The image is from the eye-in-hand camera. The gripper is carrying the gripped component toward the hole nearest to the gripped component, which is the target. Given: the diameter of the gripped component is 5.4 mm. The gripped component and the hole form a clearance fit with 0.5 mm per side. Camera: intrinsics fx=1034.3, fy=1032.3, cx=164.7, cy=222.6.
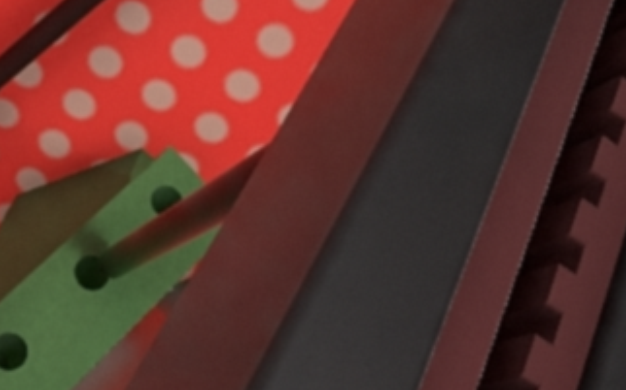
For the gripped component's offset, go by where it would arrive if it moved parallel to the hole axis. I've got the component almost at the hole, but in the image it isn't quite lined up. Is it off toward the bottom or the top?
top
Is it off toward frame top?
Yes
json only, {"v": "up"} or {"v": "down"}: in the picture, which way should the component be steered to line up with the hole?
{"v": "down"}
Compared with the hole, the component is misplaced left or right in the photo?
Right
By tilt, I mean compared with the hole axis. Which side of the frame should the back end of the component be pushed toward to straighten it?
Right
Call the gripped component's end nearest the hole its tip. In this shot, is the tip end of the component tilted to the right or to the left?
It's tilted to the right.
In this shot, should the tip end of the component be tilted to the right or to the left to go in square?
It should be tilted to the left.
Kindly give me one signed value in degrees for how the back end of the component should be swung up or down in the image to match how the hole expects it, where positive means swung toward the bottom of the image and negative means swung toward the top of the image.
-6°
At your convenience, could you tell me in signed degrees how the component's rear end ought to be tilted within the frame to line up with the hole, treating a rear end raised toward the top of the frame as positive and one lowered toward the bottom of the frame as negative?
+6°
